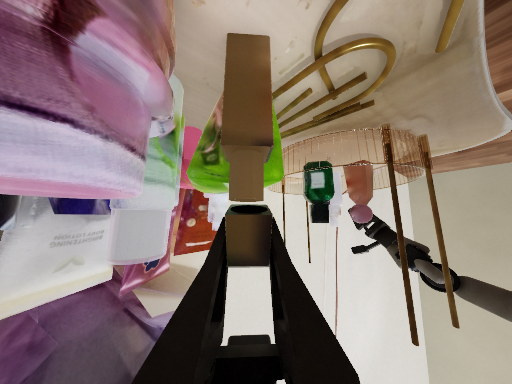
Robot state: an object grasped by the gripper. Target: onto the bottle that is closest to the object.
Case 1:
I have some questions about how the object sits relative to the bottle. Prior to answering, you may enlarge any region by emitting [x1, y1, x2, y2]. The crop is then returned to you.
[190, 160, 300, 270]
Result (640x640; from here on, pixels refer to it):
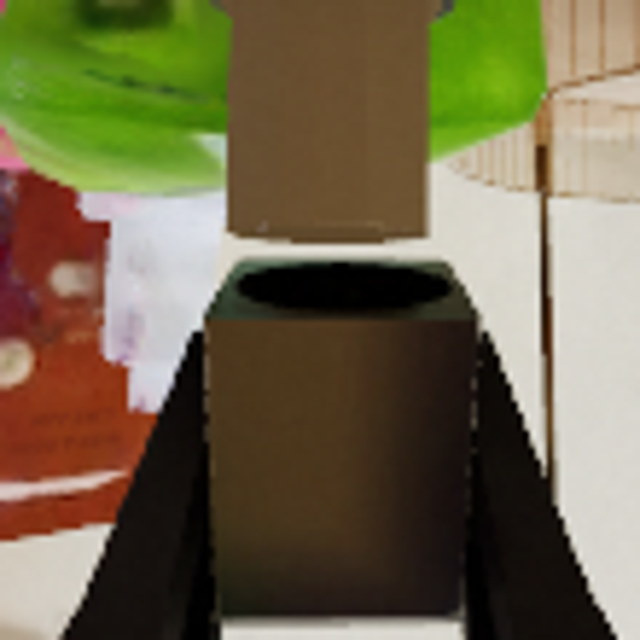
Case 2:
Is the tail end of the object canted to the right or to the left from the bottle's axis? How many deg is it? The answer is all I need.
0 degrees
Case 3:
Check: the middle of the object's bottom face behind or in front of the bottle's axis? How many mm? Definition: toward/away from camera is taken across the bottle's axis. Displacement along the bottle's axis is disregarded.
Can't tell exactly from this view: somewhere between 3.0 mm in front and 23.0 mm behind. I'd look again from closer, or from another side.
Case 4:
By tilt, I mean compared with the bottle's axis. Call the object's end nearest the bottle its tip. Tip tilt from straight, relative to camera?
16° toward the camera.
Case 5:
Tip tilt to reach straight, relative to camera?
16° away from the camera.
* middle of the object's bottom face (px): (343, 284)
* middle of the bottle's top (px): (329, 235)
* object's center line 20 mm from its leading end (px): (341, 452)
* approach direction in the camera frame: [0.00, -0.99, 0.16]
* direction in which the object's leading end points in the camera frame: [0.02, -0.99, -0.11]
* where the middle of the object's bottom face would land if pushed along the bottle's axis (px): (343, 238)
